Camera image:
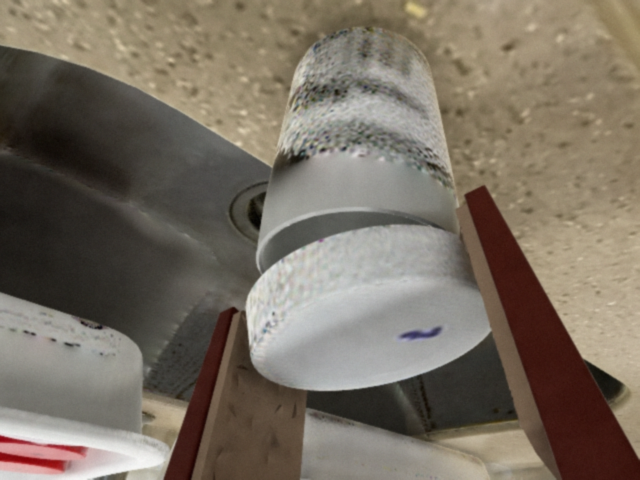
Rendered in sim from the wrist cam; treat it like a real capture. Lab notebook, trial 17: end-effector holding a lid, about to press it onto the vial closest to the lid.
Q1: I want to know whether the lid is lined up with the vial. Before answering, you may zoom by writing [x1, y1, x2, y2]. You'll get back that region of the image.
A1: [240, 90, 630, 480]
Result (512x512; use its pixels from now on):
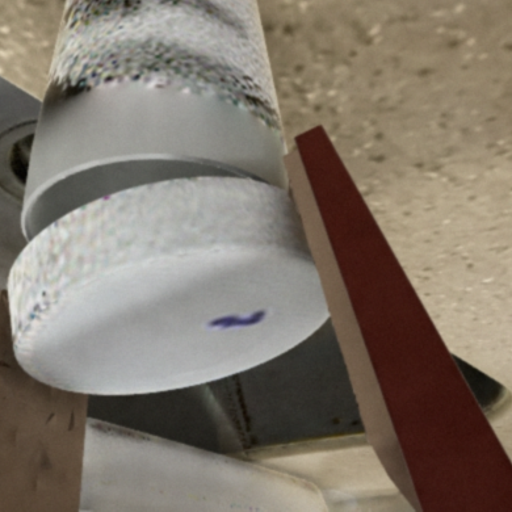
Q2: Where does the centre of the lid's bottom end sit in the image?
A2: (163, 270)
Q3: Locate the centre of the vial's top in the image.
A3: (156, 236)
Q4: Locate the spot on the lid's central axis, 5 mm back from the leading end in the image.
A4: (170, 302)
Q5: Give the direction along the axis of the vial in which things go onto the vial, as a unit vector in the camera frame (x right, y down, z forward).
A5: [0.06, -0.84, 0.54]
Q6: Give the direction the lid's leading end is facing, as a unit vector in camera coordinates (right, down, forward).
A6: [-0.15, -0.80, 0.58]
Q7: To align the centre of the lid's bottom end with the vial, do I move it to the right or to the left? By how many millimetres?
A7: left, 1.1 mm
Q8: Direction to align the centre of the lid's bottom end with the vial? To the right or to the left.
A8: left
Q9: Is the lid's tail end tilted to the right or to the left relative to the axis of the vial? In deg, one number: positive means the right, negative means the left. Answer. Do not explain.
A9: +12
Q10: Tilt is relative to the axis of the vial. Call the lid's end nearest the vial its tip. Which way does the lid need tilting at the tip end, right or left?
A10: Right
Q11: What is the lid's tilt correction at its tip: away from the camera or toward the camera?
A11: The tip needs 2° toward the camera.
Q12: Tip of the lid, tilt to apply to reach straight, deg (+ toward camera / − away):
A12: 2°
